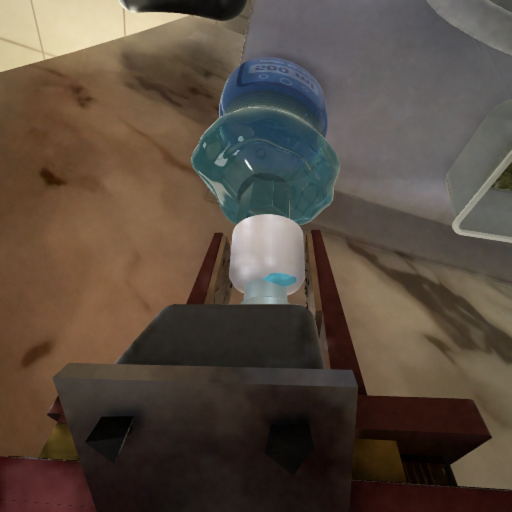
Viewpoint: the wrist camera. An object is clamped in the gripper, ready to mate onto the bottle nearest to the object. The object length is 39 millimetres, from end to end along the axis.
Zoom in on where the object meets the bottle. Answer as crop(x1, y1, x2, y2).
crop(180, 170, 340, 330)
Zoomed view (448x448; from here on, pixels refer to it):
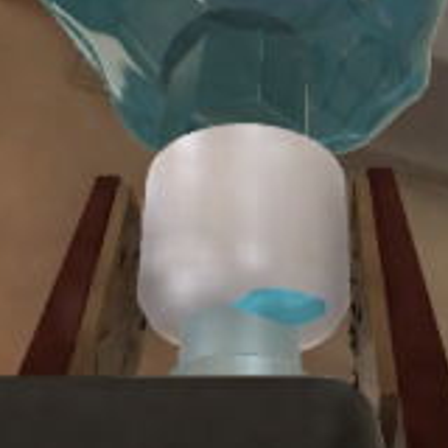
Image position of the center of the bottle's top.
[234, 158]
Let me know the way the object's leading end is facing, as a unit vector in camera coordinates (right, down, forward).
[0.04, -0.85, 0.53]
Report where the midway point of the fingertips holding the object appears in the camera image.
[245, 235]
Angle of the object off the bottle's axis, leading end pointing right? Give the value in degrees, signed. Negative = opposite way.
-3
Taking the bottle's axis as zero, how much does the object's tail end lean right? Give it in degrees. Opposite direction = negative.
3
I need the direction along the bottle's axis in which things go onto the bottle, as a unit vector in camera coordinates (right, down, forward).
[0.08, -0.70, 0.71]
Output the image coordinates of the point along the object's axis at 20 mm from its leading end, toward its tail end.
[243, 301]
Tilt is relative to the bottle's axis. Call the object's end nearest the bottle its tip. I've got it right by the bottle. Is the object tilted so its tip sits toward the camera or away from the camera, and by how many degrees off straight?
Tip toward the camera, 13°
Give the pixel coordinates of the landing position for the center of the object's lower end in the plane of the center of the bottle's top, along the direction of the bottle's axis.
[247, 158]
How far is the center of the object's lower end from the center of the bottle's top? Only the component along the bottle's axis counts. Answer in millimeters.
7.5 mm
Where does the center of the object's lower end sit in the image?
[245, 188]
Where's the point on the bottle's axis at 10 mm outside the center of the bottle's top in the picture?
[230, 198]
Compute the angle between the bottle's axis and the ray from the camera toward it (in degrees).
39
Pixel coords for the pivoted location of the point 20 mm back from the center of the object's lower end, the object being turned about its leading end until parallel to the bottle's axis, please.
[238, 282]
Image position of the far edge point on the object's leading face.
[239, 240]
